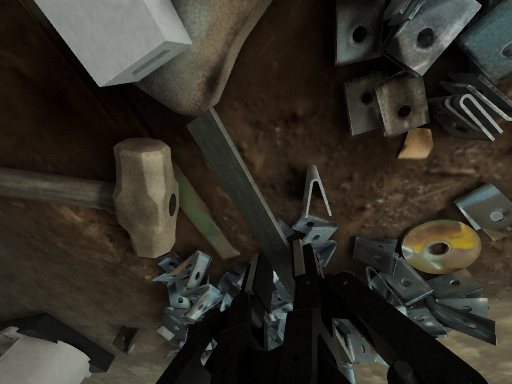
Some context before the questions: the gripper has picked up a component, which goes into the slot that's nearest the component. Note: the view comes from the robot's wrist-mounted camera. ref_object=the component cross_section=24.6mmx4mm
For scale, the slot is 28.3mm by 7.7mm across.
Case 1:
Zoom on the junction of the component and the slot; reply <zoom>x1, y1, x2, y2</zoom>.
<zoom>110, 10, 350, 250</zoom>
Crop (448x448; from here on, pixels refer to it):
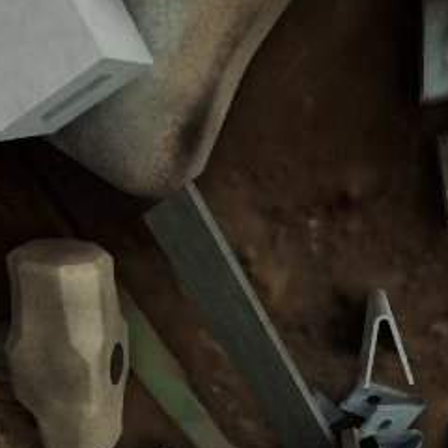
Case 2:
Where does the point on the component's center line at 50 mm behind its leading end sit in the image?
[241, 329]
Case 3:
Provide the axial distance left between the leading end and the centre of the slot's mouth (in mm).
35 mm
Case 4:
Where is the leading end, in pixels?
[165, 199]
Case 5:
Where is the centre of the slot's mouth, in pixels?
[69, 101]
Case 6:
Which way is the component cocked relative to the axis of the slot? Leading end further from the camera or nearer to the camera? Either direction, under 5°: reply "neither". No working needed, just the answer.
further
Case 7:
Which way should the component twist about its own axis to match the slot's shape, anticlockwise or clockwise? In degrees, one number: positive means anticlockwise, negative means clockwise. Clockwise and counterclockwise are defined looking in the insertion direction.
-20.2
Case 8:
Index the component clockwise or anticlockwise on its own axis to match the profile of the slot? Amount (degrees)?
clockwise, 20.2°
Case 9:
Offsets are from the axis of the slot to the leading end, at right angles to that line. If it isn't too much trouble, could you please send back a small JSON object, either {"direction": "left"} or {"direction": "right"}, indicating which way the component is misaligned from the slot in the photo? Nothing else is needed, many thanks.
{"direction": "right"}
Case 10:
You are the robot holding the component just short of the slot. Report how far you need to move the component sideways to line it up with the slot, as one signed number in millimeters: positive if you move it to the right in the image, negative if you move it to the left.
-10 mm
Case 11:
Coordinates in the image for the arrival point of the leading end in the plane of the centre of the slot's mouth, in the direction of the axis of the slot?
[98, 84]
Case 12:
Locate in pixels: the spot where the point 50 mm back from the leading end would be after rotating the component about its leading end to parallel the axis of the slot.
[238, 323]
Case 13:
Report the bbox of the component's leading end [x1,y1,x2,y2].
[141, 180, 193, 216]
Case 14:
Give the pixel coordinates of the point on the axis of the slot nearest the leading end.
[140, 213]
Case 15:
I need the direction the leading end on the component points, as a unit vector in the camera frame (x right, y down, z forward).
[-0.47, -0.84, -0.28]
